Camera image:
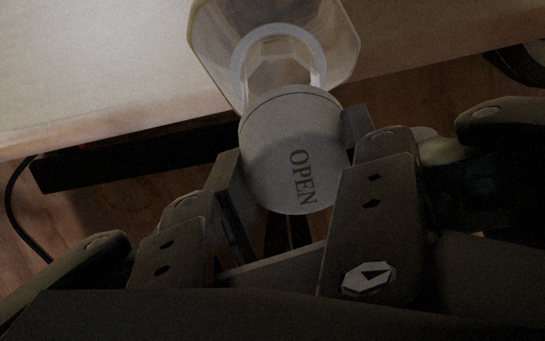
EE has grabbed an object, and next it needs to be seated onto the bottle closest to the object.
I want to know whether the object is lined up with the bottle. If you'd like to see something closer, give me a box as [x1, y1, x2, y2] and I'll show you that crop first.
[190, 0, 410, 220]
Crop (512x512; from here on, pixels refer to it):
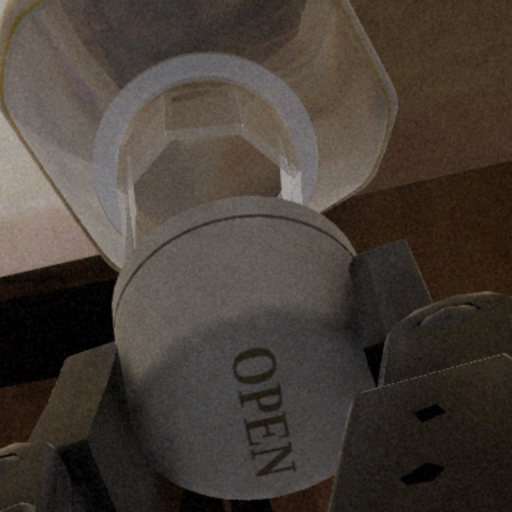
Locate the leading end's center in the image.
[237, 300]
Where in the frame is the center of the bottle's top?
[211, 215]
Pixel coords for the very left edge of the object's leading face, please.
[112, 322]
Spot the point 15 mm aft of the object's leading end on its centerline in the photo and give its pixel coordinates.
[255, 380]
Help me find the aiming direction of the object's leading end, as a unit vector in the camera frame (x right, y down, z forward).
[-0.11, -0.67, 0.74]
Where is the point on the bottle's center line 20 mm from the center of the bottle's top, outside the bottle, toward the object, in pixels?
[218, 277]
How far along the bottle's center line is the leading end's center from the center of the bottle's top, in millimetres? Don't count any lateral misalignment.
15.5 mm
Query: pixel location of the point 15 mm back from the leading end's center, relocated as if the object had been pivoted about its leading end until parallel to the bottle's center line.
[245, 356]
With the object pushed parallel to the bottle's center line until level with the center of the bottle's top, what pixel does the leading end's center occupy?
[230, 251]
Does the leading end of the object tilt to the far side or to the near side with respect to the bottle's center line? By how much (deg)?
near side, 13.5 degrees
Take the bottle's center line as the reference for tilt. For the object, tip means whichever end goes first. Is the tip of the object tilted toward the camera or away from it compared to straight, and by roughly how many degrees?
Toward the camera, 13.5°
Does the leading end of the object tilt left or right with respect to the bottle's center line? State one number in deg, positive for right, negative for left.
-3.0
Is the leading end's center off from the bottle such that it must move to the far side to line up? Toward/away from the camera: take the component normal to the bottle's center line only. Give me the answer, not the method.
no
